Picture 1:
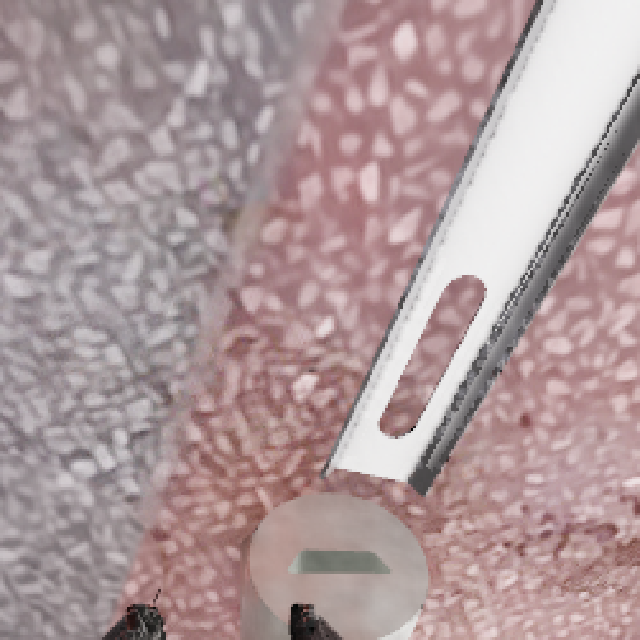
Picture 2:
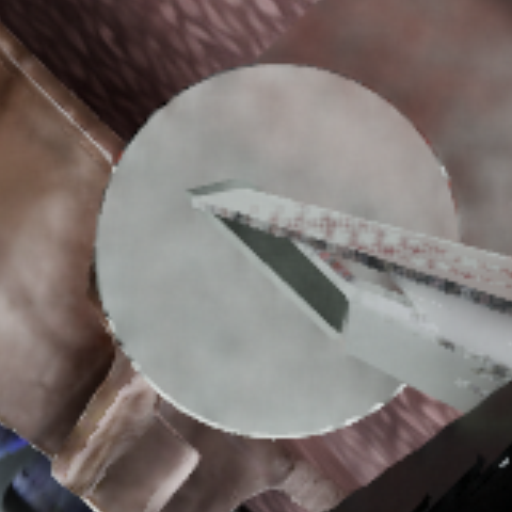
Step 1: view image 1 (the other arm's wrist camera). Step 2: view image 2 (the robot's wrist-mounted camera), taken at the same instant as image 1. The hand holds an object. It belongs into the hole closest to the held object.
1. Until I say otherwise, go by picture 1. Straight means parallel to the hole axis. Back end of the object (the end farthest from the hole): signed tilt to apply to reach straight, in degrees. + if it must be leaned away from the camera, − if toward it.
-9°

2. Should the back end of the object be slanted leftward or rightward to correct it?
It should be slanted leftward.

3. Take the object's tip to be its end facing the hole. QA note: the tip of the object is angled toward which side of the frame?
Left

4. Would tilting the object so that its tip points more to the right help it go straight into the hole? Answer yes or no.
yes

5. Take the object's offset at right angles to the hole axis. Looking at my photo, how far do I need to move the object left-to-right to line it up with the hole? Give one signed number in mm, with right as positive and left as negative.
-2 mm

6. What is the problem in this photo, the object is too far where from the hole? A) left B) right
B

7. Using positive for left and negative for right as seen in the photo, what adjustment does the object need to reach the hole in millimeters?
+2 mm

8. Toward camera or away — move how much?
1 mm toward the camera.

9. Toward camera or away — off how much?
1 mm away from the camera.

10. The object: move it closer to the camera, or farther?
Closer
